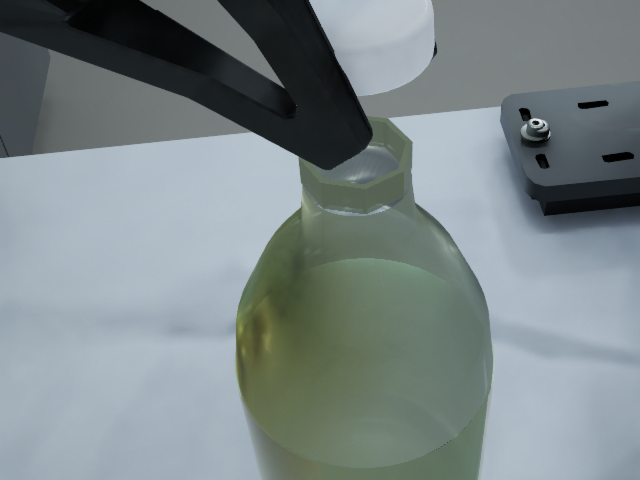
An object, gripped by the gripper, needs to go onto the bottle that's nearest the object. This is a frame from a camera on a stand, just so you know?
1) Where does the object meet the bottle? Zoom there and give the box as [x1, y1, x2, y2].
[190, 0, 520, 330]
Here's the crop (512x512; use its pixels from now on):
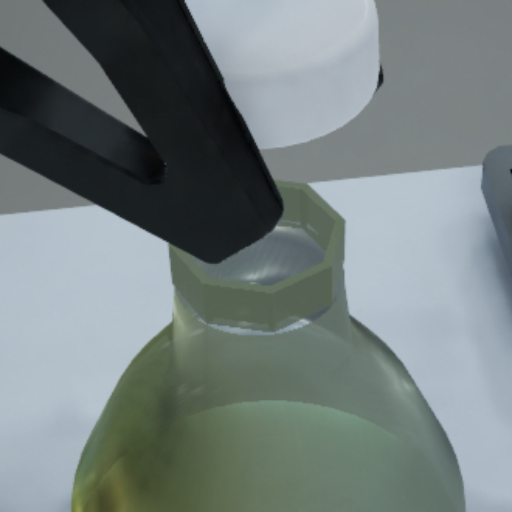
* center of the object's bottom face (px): x=265, y=86
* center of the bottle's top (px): x=257, y=232
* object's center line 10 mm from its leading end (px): x=259, y=23
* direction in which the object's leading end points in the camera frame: [0.11, 0.70, 0.70]
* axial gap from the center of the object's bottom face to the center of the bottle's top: 0.0202 m
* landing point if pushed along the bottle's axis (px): x=269, y=198
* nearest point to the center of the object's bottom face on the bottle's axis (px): x=252, y=119
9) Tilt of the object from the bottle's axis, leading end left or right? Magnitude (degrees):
3 deg right
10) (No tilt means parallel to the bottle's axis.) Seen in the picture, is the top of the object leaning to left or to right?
left
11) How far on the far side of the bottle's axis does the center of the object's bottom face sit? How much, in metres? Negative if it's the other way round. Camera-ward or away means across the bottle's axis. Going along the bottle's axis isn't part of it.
+0.0074
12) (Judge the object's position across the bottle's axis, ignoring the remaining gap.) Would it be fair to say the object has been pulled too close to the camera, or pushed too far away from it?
pushed
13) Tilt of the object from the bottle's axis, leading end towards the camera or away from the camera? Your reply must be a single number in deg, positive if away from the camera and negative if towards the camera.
-2
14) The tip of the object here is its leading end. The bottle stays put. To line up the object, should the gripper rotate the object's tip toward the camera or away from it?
Rotate the tip 2° away from the camera.
